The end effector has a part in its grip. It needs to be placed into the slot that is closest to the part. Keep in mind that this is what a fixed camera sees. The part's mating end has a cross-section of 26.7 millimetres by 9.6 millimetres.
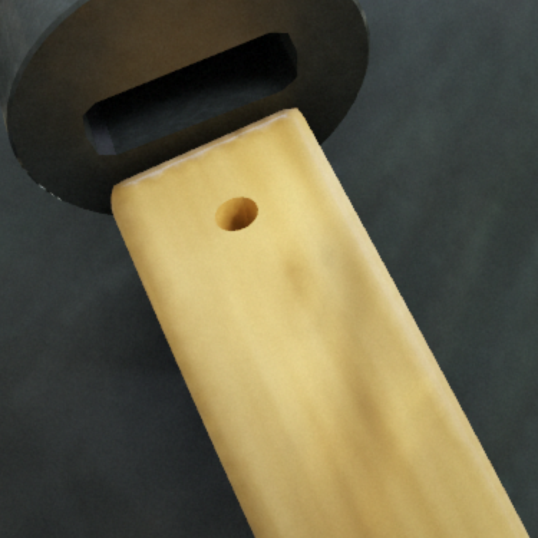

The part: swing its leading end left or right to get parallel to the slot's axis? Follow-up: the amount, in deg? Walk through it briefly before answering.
Leading end at [204, 160]
30 mm back along its center line: [297, 346]
If it were straight, that would be at [277, 353]
The difference has a component of 20.9 px right
At about 8.93 px/mm, that's 20.9 / 8.93 = 2.3 mm
Its back end leans asin(2.3 / 30) = 4° that way, so its leading end points left
Answer: right, 4°
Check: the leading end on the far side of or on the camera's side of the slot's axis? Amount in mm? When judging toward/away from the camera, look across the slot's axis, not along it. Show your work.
Leading end at [204, 160], slot at [191, 96]
Gap along the axis ≈ 3.2 mm
Pushed straight in, it lands at [197, 142]
Its miss has a component of 45.1 px away from the camera
Scale that way ≈ 5.18 px/mm
Offset = 45.1 / 5.18 = 8.7 mm
Answer: far side, 8.7 mm
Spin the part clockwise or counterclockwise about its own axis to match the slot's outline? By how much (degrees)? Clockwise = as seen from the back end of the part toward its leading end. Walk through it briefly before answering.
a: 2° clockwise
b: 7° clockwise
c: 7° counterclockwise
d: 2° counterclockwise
Across its leading end, its midline runs from [108, 202] to [300, 117]
Matched to the slot, that would run from [109, 204] to [299, 115]
So it's rolled about 2° clockwise
Answer: d
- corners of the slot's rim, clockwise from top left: [73, 111], [288, 25], [306, 80], [100, 162]
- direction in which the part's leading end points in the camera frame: [-0.26, -0.68, 0.69]
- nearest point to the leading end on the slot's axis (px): [198, 114]
